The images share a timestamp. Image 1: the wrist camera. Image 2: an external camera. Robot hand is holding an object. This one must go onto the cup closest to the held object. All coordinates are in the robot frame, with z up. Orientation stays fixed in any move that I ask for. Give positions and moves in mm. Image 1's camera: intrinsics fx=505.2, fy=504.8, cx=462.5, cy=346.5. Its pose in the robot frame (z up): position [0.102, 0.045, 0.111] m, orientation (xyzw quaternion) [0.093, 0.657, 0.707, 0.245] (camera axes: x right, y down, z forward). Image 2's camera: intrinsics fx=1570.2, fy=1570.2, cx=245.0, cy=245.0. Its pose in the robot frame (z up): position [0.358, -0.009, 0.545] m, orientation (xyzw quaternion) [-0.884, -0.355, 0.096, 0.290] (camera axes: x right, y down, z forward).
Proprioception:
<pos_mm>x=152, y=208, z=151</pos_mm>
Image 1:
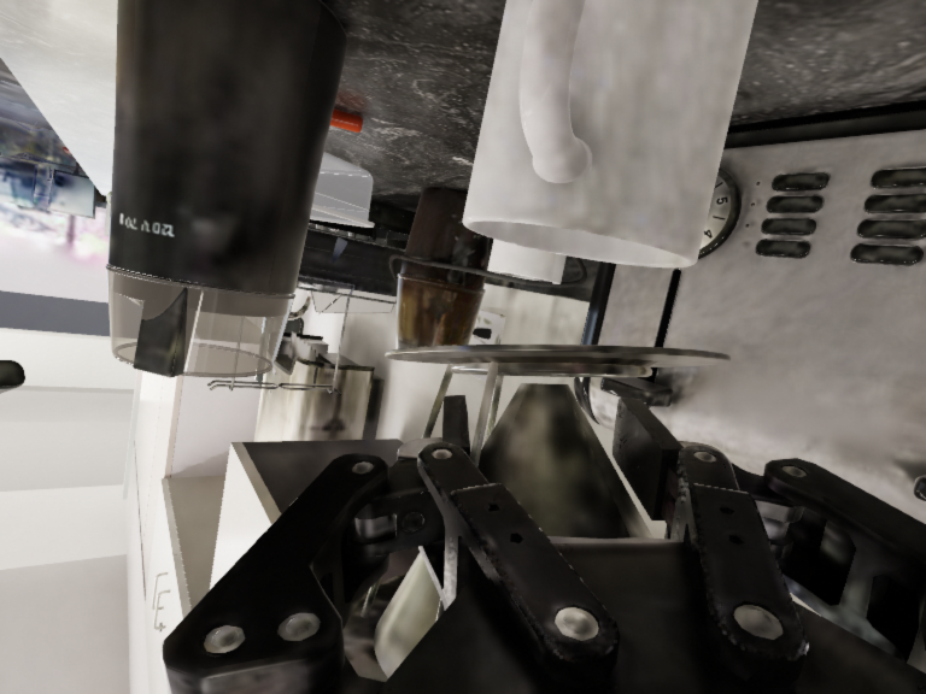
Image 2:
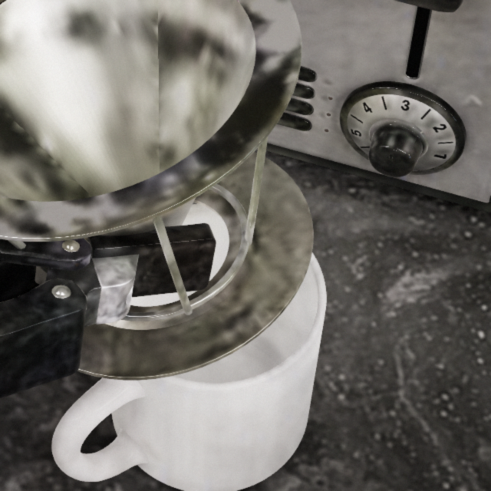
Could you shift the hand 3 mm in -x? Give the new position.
x=149, y=208, z=151
